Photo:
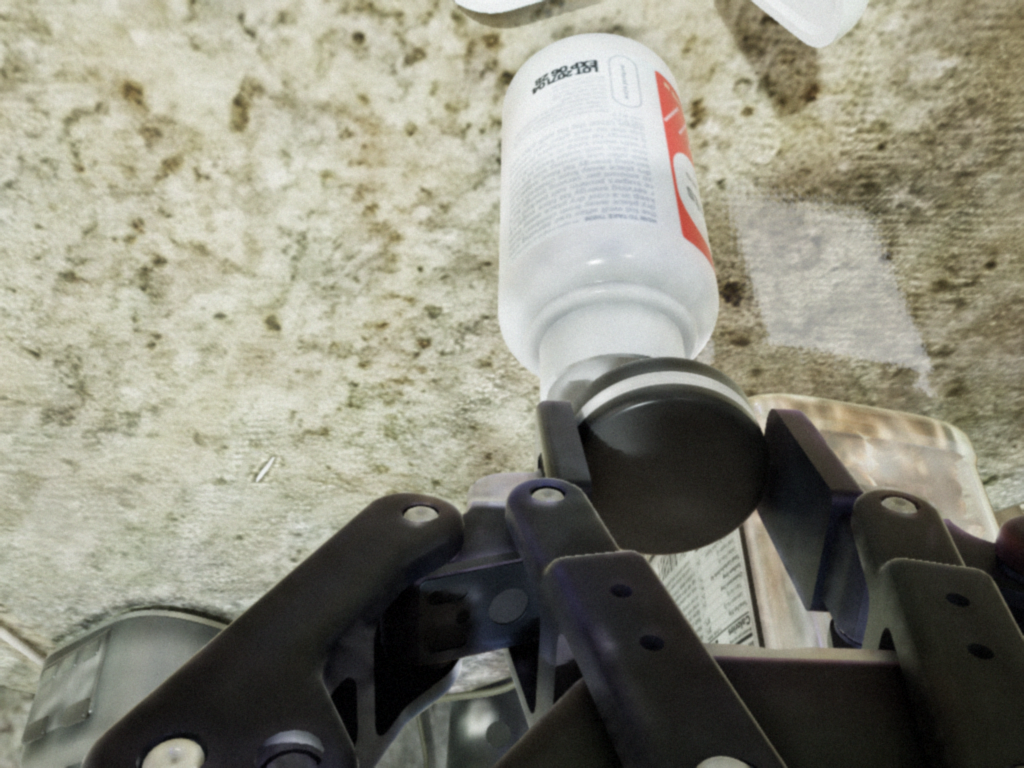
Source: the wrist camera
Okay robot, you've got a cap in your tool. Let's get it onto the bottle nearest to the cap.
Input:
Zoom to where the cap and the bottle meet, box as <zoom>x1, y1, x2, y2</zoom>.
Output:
<zoom>440, 190, 840, 590</zoom>
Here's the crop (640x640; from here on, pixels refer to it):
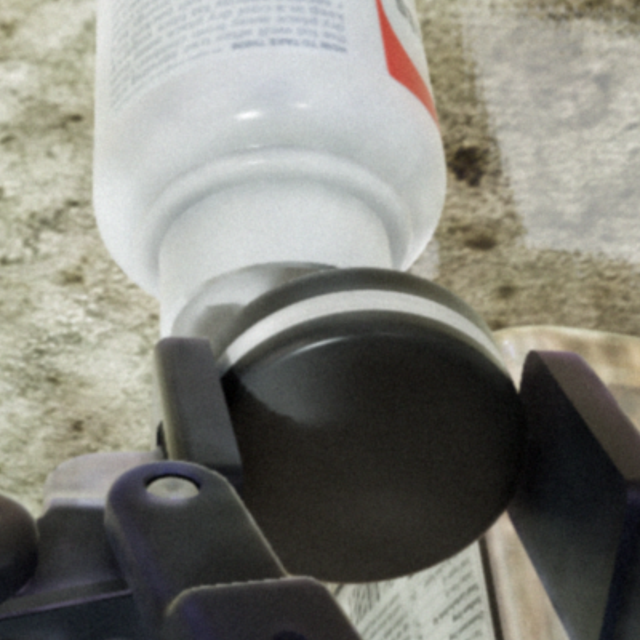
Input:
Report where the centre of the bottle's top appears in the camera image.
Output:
[279, 337]
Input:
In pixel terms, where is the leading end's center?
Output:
[347, 397]
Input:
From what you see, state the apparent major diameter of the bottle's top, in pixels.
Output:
240
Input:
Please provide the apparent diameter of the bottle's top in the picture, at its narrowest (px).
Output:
142
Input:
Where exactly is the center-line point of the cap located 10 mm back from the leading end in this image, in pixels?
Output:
[357, 446]
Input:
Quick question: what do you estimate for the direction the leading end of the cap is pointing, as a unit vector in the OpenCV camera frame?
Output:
[0.01, -0.54, 0.84]
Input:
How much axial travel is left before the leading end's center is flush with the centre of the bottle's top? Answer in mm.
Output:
9 mm
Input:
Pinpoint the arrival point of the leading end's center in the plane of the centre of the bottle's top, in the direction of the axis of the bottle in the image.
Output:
[340, 339]
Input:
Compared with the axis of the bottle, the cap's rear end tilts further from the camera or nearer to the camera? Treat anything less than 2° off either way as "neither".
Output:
Nearer
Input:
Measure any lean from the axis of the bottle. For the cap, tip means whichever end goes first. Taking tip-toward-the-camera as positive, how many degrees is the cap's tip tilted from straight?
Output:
-20 degrees
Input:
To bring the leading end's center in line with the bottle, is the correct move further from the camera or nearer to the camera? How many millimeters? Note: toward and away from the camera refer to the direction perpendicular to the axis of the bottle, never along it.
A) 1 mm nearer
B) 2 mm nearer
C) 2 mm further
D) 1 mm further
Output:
B
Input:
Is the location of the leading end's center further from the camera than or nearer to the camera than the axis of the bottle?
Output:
Further
